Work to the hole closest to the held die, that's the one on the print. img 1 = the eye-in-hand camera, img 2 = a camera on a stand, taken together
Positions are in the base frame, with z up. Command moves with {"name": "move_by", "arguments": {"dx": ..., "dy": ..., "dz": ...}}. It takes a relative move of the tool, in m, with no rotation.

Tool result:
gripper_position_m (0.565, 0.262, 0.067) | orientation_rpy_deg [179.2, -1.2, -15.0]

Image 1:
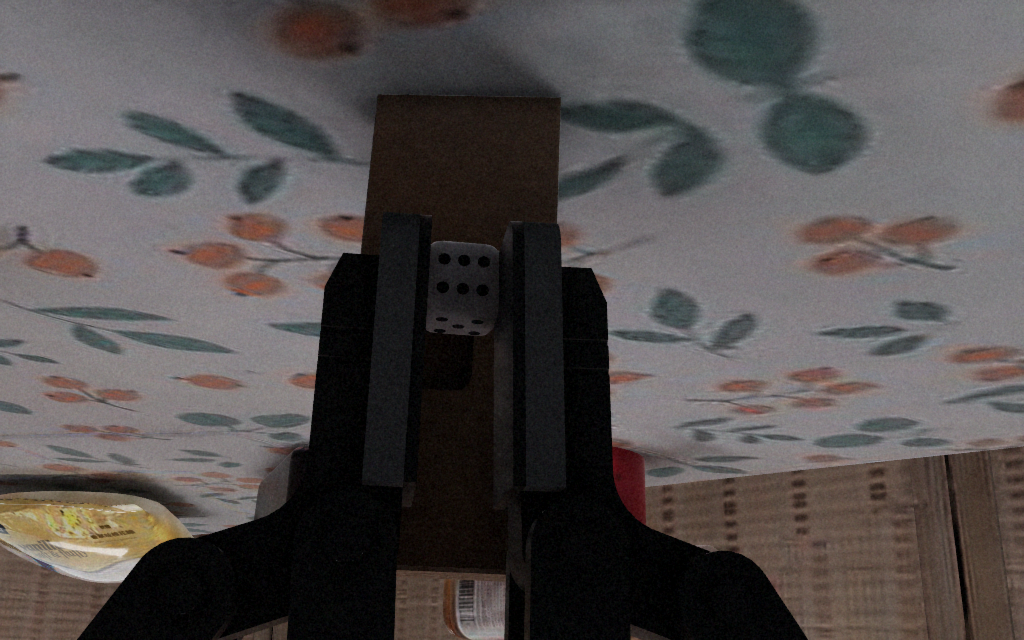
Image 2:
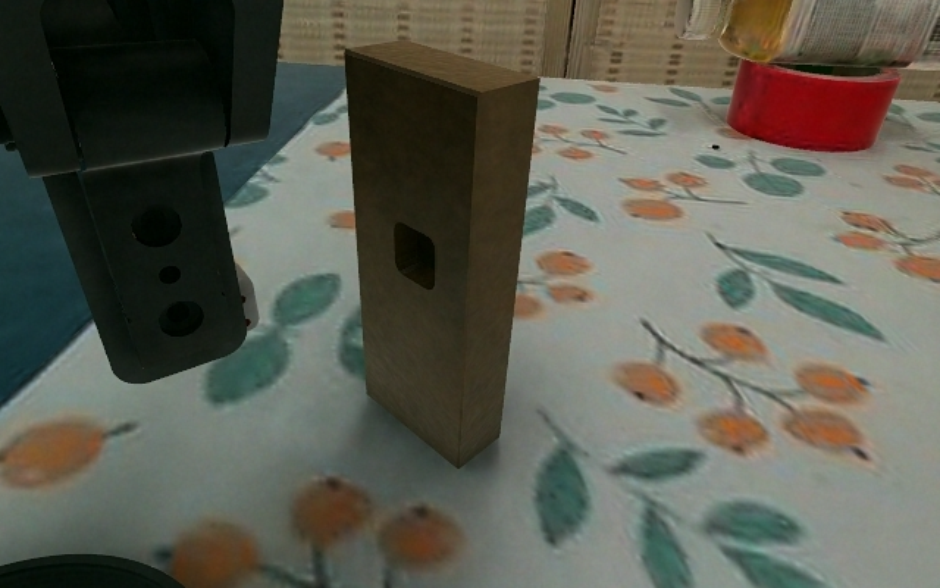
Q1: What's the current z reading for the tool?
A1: 0.067
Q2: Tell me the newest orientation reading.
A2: [179.2, -1.2, -15.0]
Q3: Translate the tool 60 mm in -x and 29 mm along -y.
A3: {"name": "move_by", "arguments": {"dx": -0.060, "dy": -0.029, "dz": 0.000}}
